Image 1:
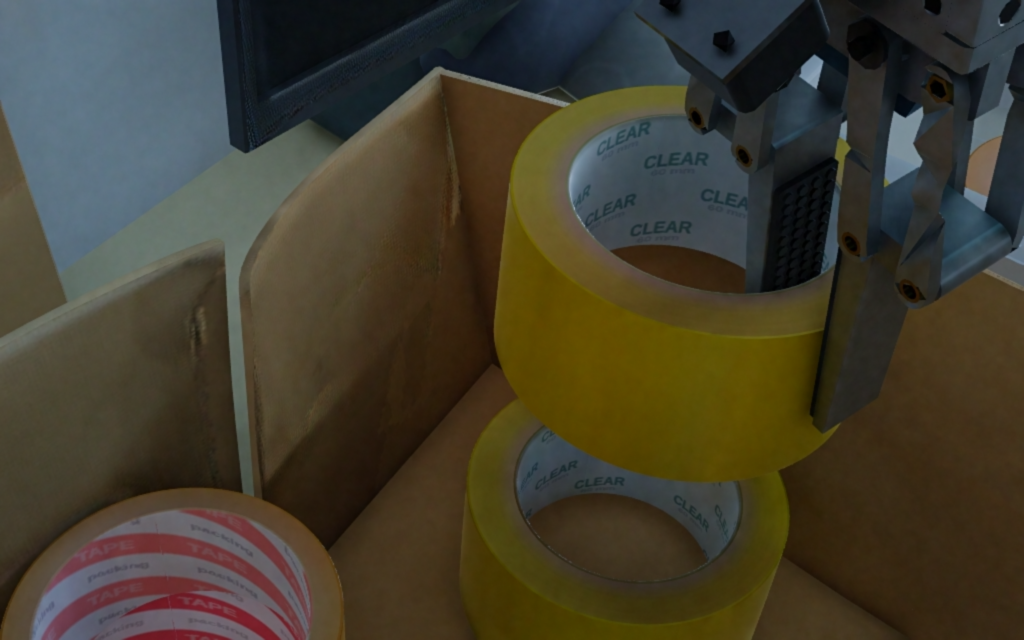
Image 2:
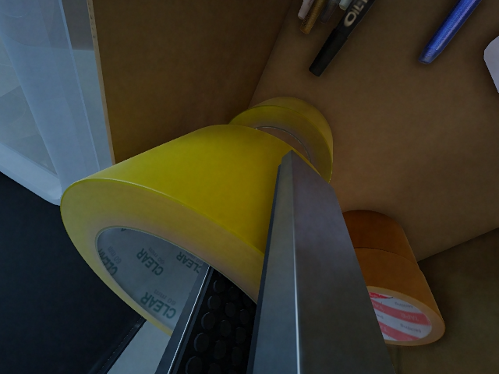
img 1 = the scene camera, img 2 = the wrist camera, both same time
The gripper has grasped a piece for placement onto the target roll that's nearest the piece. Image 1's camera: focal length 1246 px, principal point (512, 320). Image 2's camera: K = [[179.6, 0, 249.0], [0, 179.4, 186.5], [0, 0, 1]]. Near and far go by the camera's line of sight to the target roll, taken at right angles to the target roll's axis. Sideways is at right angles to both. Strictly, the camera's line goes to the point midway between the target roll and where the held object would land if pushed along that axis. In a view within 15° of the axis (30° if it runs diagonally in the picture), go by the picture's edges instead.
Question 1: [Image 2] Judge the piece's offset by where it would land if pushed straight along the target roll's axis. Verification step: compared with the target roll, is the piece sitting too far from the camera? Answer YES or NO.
NO

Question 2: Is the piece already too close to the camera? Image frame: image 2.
Yes

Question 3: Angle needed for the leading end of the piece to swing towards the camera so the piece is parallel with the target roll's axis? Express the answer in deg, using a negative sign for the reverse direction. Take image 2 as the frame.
+1

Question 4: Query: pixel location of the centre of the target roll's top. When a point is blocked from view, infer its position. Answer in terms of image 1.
(628, 487)

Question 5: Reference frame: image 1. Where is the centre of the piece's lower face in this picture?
(673, 341)

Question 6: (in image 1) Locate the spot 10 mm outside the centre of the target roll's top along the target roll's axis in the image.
(632, 470)

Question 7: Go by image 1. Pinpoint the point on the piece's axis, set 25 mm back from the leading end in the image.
(687, 285)

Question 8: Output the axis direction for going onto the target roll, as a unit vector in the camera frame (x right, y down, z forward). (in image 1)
[-0.07, 0.73, 0.68]

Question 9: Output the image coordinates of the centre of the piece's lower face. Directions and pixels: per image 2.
(239, 214)

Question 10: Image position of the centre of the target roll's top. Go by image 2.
(268, 168)

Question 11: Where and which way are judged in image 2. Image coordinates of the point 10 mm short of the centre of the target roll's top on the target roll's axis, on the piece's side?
(265, 172)

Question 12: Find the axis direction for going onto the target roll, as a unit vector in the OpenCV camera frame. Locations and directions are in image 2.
[0.37, -0.51, 0.78]

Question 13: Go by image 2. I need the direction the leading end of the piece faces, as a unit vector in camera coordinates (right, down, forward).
[0.35, -0.50, 0.79]

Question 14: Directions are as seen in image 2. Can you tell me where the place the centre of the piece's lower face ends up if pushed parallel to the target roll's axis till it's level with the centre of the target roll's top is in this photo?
(271, 165)

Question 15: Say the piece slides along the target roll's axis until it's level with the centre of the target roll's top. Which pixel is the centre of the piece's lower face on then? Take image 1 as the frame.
(638, 496)

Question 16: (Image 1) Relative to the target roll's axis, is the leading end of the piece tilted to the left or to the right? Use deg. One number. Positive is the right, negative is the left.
-1

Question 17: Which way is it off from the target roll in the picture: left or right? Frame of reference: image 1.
Right

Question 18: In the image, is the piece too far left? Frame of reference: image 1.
No

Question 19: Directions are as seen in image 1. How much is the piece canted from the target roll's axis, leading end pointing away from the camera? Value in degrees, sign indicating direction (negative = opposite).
+1

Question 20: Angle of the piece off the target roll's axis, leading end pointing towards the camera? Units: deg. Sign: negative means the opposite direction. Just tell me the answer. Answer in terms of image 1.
-1
